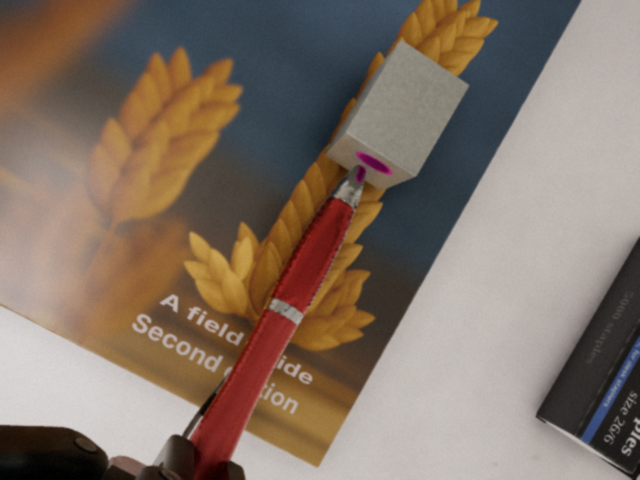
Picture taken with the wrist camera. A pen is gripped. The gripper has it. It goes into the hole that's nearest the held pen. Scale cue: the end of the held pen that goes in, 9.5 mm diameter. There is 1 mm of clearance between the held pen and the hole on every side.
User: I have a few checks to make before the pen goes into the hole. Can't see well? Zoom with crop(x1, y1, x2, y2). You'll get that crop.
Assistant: crop(280, 110, 420, 250)
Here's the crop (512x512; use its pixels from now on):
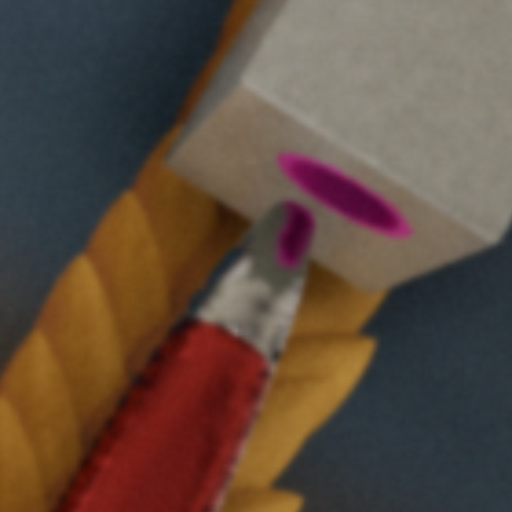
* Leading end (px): (296, 212)
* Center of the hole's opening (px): (343, 195)
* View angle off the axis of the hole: 76°
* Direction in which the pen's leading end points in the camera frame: [0.45, -0.84, 0.31]
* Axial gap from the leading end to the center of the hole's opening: 3.1 mm
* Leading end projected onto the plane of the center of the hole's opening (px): (313, 183)
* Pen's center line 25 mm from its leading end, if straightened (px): (156, 447)

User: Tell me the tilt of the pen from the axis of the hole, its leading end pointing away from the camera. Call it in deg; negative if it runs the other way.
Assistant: +13

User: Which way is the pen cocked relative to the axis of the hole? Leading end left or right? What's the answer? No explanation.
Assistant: Left

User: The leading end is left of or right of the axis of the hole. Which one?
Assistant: Left
